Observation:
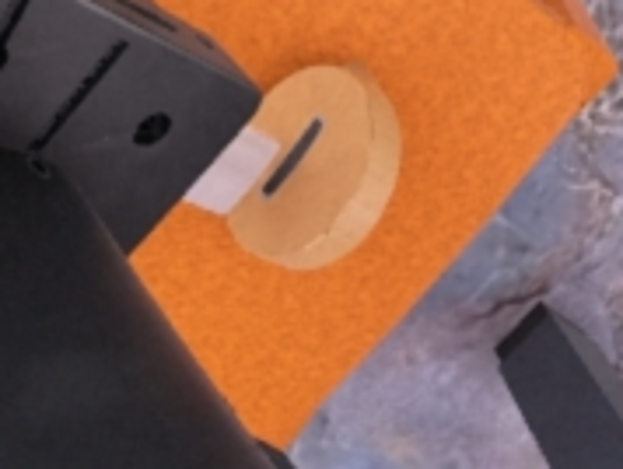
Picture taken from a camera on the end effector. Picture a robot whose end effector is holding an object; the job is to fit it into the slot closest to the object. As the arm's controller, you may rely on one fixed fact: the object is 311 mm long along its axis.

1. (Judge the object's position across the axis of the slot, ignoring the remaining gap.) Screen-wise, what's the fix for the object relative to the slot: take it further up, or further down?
Take it further up on the screen.
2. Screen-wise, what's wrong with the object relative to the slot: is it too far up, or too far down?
It's too far down on the screen.
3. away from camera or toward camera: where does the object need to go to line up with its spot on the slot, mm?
away from camera, 4.5 mm
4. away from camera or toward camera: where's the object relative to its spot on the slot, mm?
toward camera, 4.5 mm
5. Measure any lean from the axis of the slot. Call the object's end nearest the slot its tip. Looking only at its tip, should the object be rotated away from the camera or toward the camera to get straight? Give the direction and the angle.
Toward the camera, 9.3°
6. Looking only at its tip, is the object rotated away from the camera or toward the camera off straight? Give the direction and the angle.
Away from the camera, 9.3°
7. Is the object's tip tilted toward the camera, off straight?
No.
